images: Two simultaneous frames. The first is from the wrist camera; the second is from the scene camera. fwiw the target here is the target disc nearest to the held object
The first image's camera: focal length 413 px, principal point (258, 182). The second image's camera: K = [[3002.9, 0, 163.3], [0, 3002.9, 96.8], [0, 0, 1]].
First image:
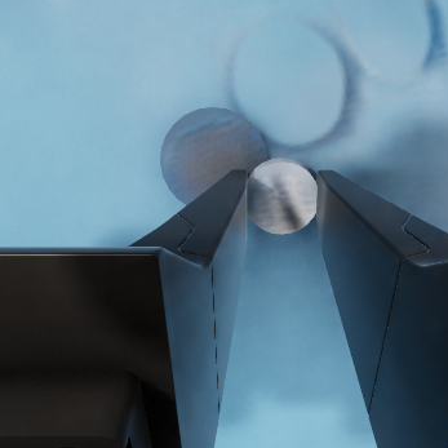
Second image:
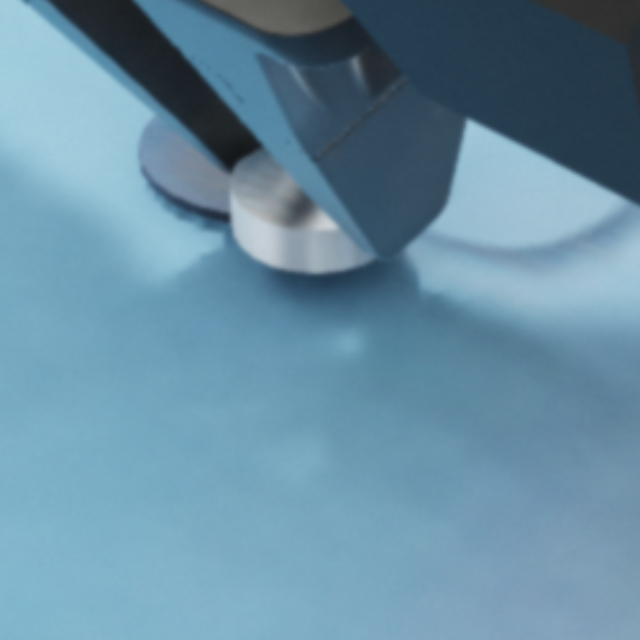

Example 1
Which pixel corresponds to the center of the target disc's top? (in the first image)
(214, 161)
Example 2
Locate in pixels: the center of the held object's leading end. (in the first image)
(280, 193)
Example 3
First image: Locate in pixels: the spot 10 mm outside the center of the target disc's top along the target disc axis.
(211, 166)
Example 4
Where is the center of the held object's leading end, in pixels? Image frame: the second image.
(318, 221)
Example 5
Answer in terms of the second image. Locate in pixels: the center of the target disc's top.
(261, 146)
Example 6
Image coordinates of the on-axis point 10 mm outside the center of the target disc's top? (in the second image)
(262, 75)
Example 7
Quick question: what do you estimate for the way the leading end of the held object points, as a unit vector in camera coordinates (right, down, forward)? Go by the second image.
[0.06, 0.84, 0.55]
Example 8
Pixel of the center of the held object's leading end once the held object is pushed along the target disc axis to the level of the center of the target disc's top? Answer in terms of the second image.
(318, 236)
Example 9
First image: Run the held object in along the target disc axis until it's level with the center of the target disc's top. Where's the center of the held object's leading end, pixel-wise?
(279, 191)
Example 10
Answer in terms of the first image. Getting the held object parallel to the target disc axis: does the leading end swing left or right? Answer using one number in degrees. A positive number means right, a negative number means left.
-1
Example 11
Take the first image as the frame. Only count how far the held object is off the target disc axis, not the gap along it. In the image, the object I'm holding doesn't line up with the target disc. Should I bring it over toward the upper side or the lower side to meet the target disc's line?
upper
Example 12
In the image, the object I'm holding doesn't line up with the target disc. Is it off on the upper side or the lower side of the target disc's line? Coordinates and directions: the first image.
lower
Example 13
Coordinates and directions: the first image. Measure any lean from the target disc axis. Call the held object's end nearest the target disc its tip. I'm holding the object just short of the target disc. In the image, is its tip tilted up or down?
Up
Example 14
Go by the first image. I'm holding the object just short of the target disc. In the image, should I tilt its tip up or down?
Down
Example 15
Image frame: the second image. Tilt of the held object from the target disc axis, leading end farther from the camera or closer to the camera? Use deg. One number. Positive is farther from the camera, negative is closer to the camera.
2
